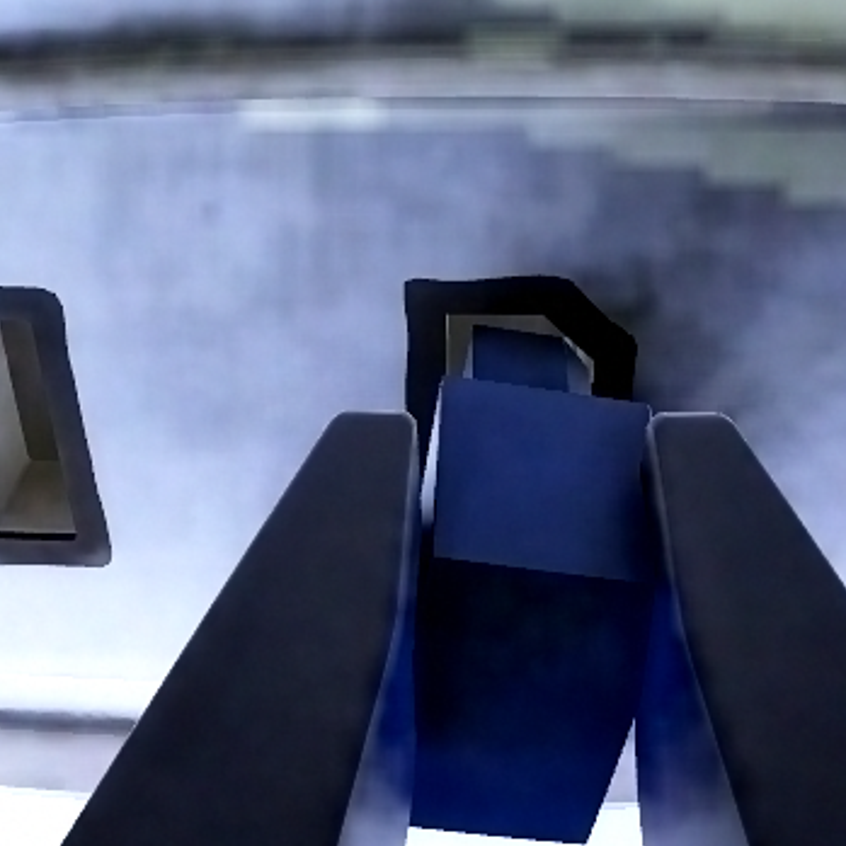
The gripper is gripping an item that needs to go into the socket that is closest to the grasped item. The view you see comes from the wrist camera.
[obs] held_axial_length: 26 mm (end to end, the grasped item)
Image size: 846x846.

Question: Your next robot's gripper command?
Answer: It's lined up and straight, so push it straight in.
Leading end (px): (511, 435)
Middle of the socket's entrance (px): (518, 431)
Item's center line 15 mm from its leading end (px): (514, 581)
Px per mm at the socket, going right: 14.4
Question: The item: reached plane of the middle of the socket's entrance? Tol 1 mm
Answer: Yes
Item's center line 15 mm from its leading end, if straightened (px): (519, 576)
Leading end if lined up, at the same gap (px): (519, 436)
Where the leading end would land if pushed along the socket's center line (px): (511, 429)
